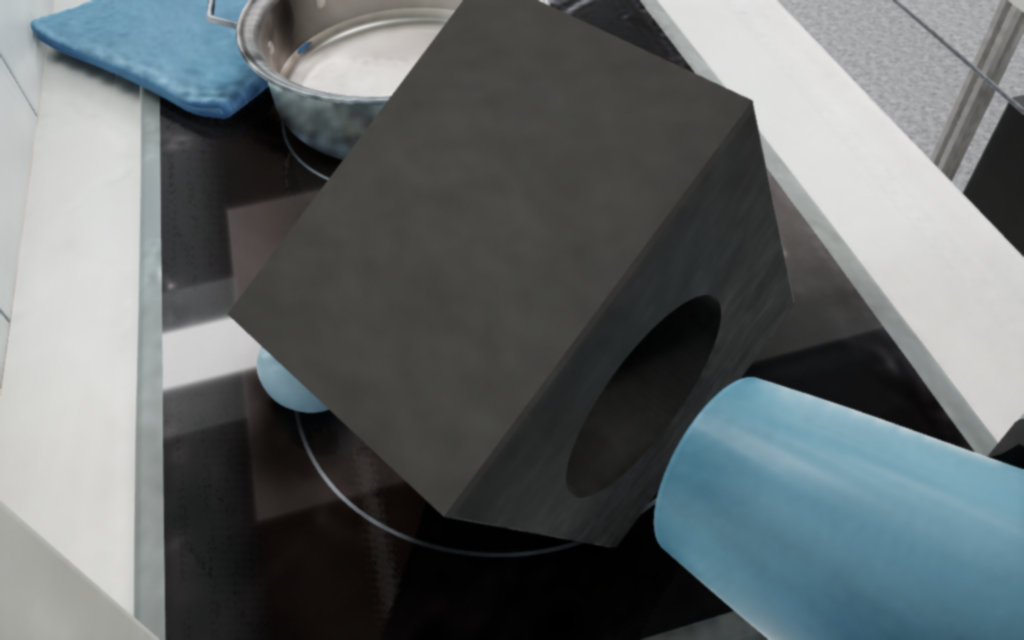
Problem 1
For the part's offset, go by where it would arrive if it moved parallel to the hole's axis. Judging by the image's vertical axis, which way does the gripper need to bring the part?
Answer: Up

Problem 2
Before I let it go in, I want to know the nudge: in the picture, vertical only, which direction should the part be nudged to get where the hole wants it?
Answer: Up

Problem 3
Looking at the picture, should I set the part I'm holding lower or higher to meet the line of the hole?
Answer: higher

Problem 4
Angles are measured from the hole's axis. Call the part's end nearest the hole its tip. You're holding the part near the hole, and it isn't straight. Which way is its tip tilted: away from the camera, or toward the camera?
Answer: away

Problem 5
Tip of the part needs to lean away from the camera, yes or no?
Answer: No

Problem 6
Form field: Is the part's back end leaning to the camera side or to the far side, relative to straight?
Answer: The back end leans 11° to the camera side.

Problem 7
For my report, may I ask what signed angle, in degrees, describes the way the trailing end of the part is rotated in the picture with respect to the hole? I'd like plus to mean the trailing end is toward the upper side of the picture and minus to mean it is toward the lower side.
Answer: +6°

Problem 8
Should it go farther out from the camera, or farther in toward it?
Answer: Farther in toward the camera, 4 mm.

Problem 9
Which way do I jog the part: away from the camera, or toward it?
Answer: toward
